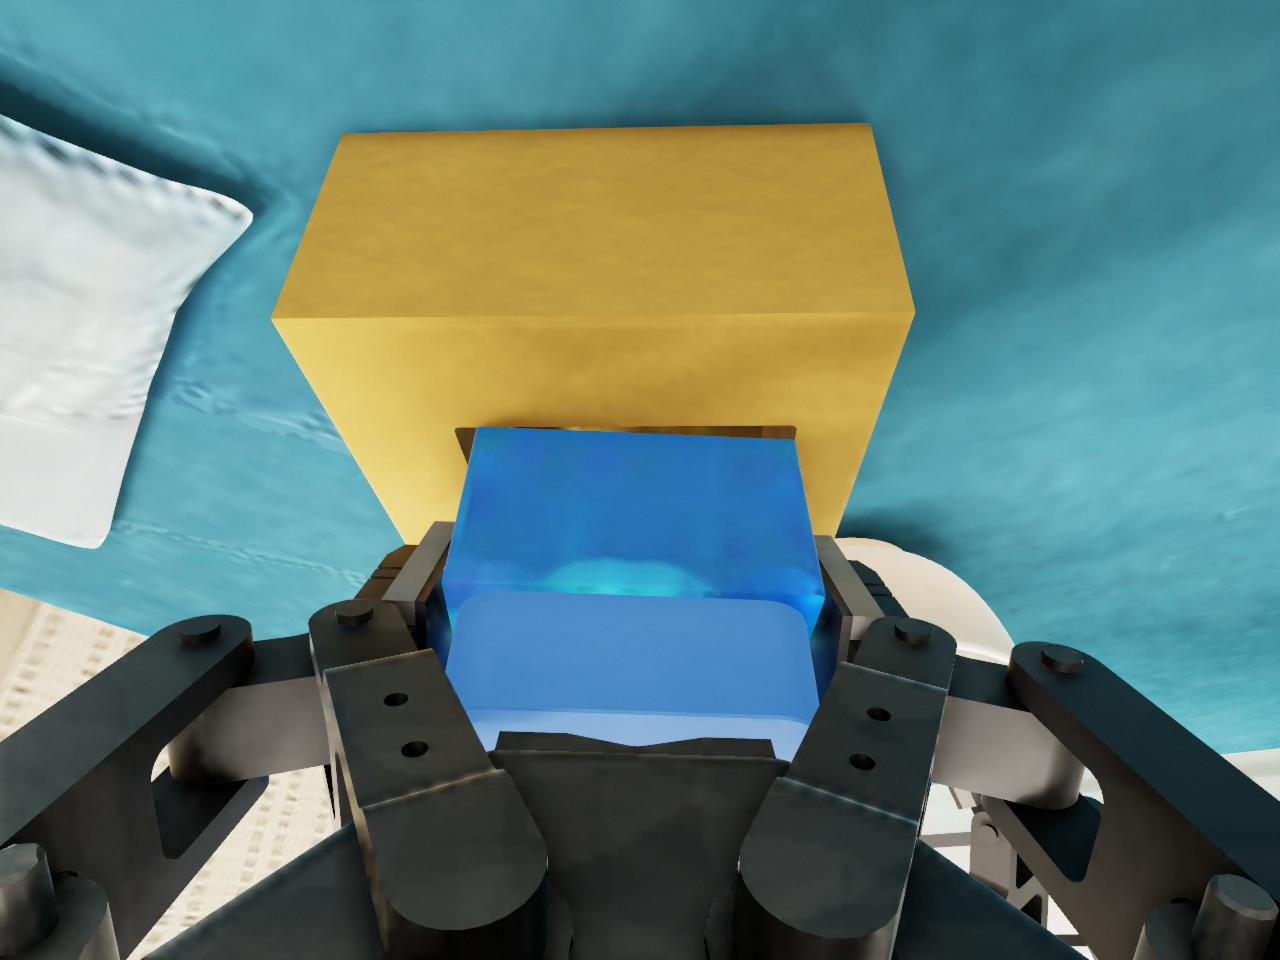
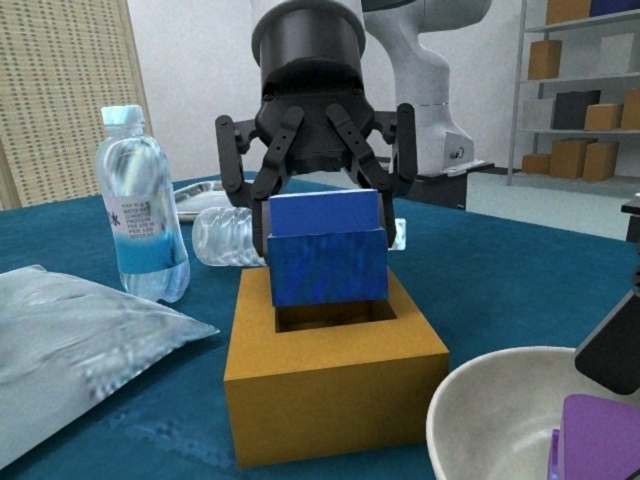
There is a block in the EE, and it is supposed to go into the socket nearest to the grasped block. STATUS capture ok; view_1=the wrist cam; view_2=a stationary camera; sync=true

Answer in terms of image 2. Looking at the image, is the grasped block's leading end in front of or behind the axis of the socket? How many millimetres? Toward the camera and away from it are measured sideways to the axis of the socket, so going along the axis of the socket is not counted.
Behind, 1 mm
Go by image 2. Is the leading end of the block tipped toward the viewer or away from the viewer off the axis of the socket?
Toward
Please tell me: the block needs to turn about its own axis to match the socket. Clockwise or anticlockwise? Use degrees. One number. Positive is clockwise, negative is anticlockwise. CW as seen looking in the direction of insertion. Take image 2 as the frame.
-5
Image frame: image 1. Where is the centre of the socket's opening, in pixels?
(631, 515)
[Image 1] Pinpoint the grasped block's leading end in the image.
(631, 537)
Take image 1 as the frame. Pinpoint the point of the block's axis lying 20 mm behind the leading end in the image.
(629, 612)
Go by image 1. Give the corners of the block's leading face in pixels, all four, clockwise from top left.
(475, 425), (798, 439), (749, 622), (501, 613)
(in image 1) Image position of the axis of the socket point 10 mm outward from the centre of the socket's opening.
(630, 554)
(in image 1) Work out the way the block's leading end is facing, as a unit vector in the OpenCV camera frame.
[0.01, -0.72, 0.70]
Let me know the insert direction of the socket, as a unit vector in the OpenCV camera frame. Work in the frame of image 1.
[0.02, -0.84, 0.55]
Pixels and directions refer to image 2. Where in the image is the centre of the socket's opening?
(329, 298)
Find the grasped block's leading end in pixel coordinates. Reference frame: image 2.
(328, 287)
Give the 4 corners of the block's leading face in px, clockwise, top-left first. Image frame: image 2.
(280, 279), (371, 273), (389, 298), (272, 307)
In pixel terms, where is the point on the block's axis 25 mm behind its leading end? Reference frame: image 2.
(325, 247)
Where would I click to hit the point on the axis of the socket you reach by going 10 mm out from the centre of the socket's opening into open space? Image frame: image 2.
(328, 283)
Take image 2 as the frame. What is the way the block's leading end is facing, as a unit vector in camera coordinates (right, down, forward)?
[0.07, 0.99, 0.14]
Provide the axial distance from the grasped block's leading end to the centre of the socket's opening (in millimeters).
6 mm
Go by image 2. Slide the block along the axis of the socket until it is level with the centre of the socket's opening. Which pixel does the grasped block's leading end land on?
(329, 297)
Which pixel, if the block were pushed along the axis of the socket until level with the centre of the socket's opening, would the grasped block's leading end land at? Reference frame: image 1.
(631, 512)
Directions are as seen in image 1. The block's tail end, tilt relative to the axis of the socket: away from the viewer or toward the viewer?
Toward
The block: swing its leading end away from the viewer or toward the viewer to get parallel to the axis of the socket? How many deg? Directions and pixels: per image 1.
Toward, 11°
